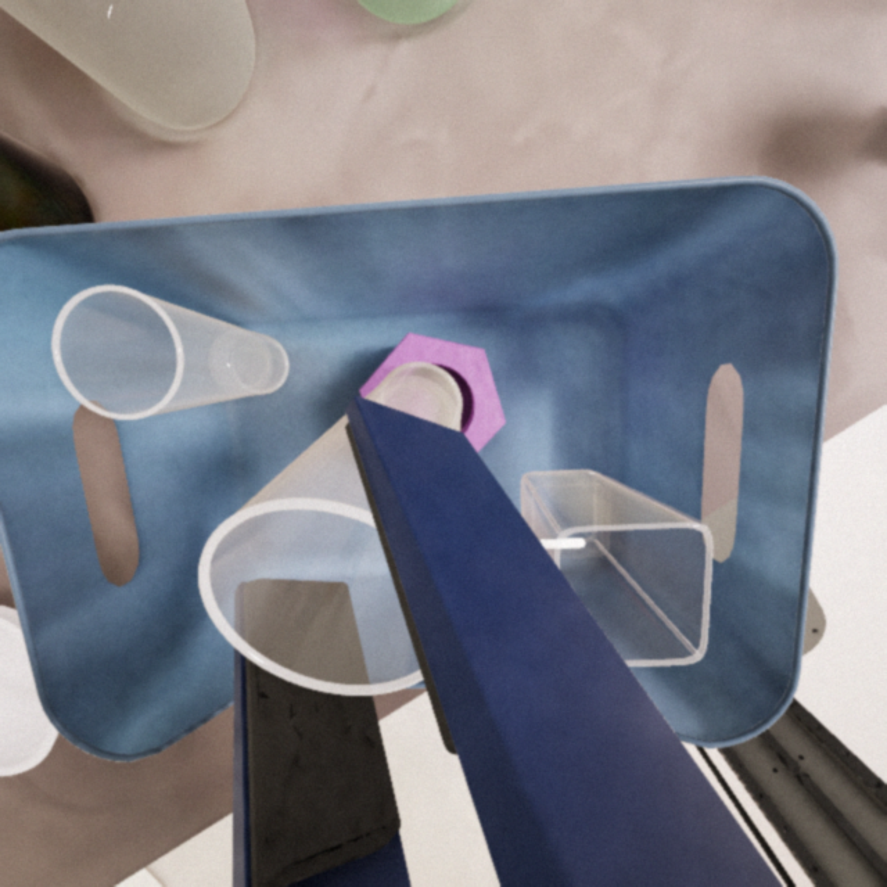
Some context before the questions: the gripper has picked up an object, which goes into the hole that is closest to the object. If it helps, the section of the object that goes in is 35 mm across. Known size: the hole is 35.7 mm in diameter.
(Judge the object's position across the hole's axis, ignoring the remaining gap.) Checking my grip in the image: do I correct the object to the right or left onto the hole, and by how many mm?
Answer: Right, 4.4 mm
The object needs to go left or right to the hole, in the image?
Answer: Right
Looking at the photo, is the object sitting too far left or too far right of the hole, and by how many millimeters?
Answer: Too far left, 4.4 mm
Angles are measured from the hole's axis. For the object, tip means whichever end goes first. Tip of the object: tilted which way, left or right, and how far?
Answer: 4.5° to the right
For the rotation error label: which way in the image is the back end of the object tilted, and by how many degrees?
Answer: Left, 4.5°
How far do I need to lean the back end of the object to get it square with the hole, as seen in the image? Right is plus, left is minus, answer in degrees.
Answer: 4.5°
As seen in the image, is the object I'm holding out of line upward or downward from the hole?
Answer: upward
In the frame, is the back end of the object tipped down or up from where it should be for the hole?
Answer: down
